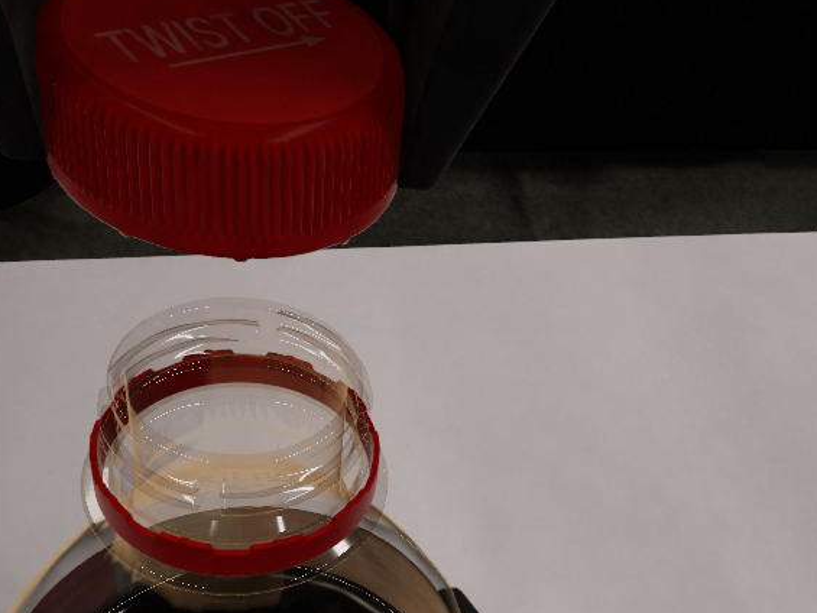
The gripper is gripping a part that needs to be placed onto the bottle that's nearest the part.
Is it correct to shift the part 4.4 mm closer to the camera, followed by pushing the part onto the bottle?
Yes. It's already straight, so go ahead.
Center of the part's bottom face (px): (231, 156)
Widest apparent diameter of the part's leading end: 355 px
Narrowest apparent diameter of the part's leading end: 196 px
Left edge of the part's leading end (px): (45, 140)
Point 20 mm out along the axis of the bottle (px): (237, 226)
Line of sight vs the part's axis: 53.5 degrees
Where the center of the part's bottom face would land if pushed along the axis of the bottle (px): (235, 345)
